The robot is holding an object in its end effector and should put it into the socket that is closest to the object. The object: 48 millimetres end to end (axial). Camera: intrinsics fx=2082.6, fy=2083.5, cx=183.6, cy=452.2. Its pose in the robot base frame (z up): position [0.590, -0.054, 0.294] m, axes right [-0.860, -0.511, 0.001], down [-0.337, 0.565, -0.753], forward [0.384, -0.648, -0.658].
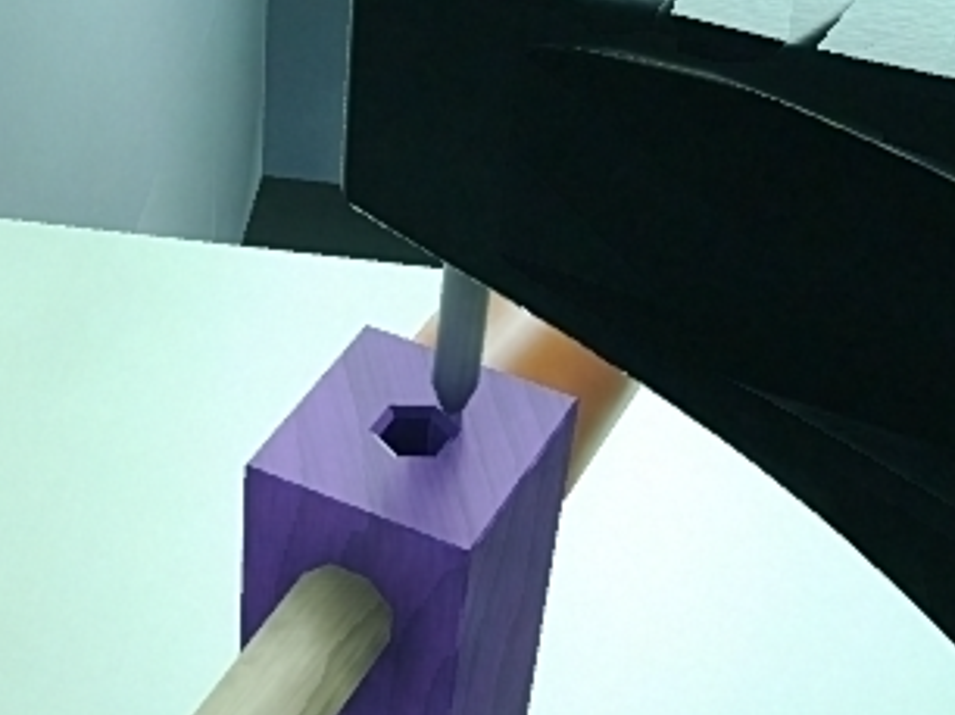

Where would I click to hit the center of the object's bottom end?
(452, 408)
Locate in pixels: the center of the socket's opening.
(414, 430)
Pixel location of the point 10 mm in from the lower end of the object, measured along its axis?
(462, 321)
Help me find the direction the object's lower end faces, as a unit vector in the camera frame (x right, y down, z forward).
[-0.01, 0.75, 0.66]
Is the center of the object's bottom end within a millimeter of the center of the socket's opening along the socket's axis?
yes
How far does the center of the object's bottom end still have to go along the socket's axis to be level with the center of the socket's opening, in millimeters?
0.5 mm
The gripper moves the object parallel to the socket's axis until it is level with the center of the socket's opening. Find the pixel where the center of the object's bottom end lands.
(451, 412)
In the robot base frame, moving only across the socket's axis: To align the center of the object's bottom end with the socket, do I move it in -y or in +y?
+y
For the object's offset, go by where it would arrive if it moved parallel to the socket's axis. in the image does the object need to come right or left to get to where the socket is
left
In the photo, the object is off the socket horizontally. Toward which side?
The right side
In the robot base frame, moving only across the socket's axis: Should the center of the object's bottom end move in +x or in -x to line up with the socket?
+x
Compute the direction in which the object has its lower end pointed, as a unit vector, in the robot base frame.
[0.01, -0.01, -1.00]
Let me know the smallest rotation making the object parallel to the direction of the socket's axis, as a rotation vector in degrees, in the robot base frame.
[0, 0, 0]
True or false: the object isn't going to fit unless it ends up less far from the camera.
True
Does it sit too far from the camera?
Yes.
